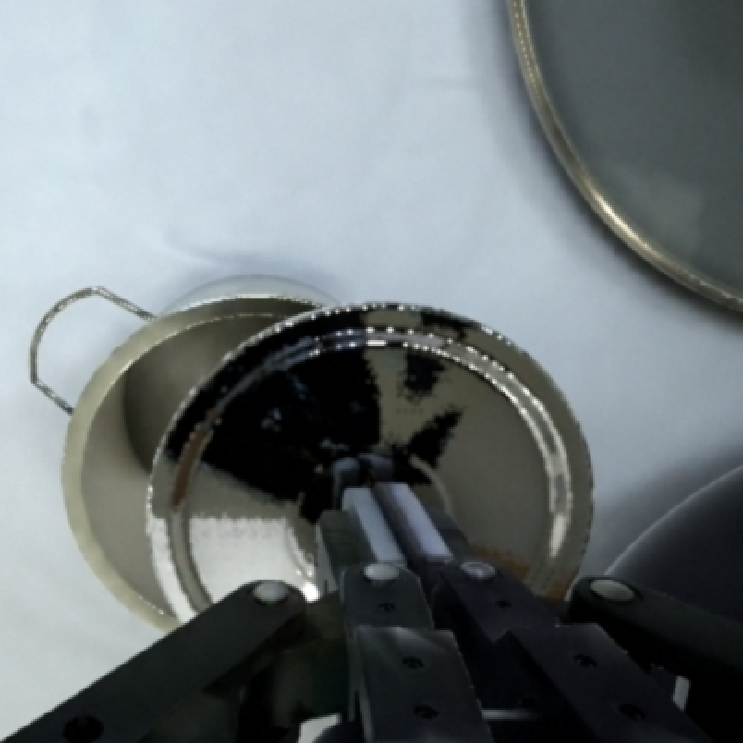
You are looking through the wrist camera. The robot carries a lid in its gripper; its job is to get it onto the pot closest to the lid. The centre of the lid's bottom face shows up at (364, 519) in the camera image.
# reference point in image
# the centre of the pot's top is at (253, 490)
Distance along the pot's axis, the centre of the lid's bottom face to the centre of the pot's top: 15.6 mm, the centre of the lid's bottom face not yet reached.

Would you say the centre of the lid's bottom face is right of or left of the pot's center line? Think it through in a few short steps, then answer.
Leading end at (364, 519), pot at (253, 490)
Gap along the axis ≈ 15.6 mm
Pushed straight on, it lands at (356, 491)
Its miss has a component of 101.0 px right
Scale that way ≈ 4.04 px/mm
Offset = 101.0 / 4.04 = 25.0 mm
Answer: right
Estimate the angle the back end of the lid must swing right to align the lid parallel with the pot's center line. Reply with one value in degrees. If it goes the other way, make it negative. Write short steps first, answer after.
Leading end at (364, 519)
10 mm back along its center line: (373, 539)
If it were straight, that would be at (370, 540)
The difference has a component of 2.6 px right
At about 4.7 px/mm, that's 2.6 / 4.7 = 0.6 mm
Its back end leans asin(0.6 / 10) = 3° that way, so its leading end points left
Answer: -3
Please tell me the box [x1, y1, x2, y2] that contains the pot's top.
[62, 293, 455, 655]
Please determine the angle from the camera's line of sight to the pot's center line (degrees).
24°
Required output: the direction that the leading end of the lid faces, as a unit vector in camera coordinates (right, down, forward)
[0.04, -0.31, 0.95]
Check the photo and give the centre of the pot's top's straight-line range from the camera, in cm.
19.4 cm
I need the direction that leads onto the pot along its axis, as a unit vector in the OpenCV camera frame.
[0.09, -0.34, 0.94]
